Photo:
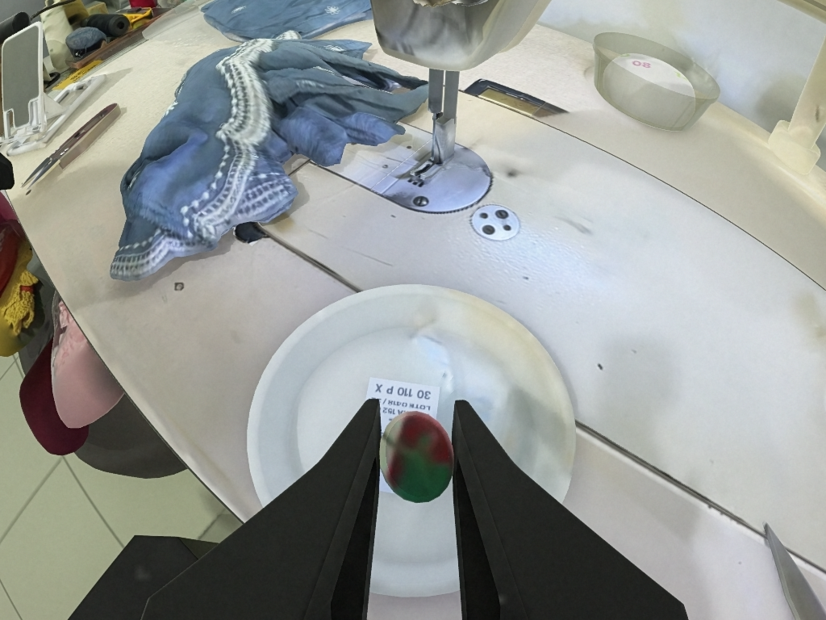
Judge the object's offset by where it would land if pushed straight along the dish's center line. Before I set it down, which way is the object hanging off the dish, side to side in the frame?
Right
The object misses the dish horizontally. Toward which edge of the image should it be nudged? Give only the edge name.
left
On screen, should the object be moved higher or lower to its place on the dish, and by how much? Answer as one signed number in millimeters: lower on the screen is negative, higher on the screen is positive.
+16.3 mm
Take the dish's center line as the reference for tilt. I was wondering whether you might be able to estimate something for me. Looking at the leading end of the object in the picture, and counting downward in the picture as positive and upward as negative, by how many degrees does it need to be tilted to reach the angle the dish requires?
+7°
